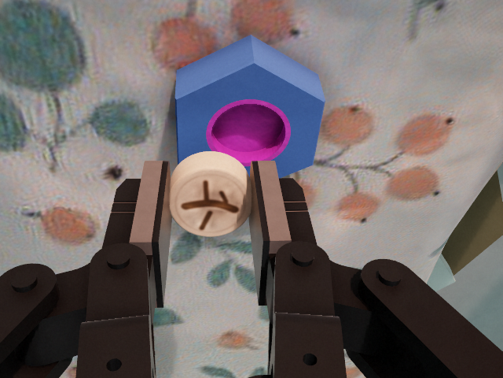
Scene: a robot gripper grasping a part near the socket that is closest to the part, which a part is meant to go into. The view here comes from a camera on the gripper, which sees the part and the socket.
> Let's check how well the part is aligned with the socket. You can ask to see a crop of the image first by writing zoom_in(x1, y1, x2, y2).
zoom_in(70, 20, 360, 310)
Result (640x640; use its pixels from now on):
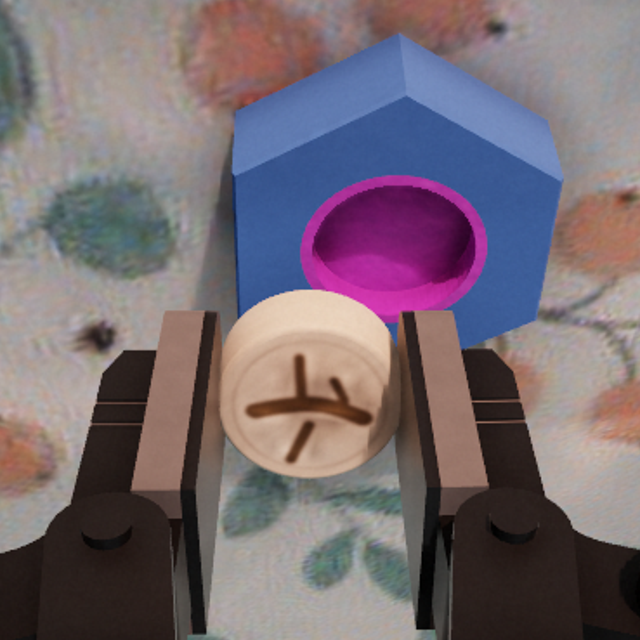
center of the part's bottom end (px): x=310, y=365
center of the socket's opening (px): x=394, y=253
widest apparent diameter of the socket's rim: 164 px
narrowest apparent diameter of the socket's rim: 128 px
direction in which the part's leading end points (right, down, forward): [-0.07, -0.54, 0.84]
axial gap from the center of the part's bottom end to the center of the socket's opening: 31 mm
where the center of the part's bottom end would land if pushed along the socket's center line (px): x=307, y=226
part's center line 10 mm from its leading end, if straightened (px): x=310, y=418
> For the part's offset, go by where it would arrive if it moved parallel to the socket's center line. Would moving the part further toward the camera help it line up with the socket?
No
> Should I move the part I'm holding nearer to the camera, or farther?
I should move it farther.
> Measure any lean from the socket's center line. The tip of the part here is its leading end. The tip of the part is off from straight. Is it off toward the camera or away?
away
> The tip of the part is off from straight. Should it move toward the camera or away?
toward
